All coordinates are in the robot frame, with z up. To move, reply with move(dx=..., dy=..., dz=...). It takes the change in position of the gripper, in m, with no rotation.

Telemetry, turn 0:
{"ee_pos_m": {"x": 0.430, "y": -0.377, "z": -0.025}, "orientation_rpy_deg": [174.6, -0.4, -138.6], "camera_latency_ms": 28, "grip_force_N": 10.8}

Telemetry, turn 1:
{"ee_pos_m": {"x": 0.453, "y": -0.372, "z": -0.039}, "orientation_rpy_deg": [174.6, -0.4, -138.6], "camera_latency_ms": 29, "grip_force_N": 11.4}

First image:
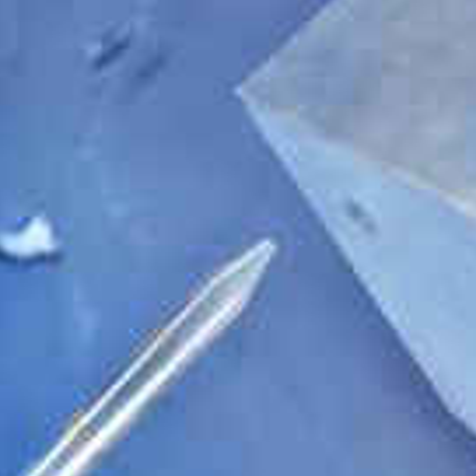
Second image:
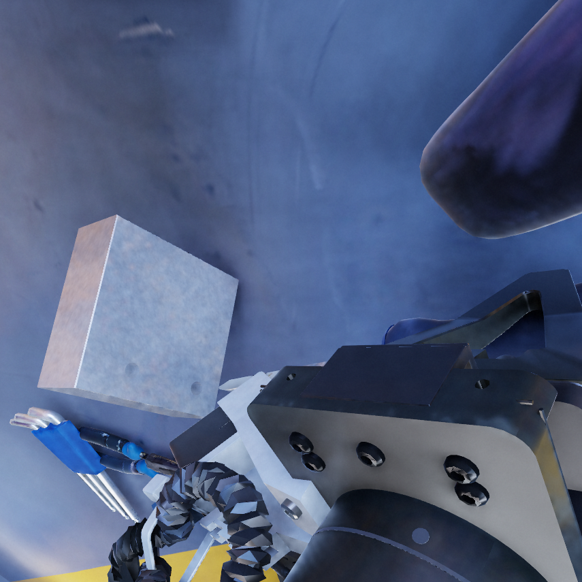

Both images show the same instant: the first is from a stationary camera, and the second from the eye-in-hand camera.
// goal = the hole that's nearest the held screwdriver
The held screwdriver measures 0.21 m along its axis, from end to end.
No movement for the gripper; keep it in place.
move(dx=0.000, dy=0.000, dz=0.000)

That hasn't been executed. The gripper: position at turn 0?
{"x": 0.430, "y": -0.377, "z": -0.025}

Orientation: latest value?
[174.6, -0.4, -138.6]
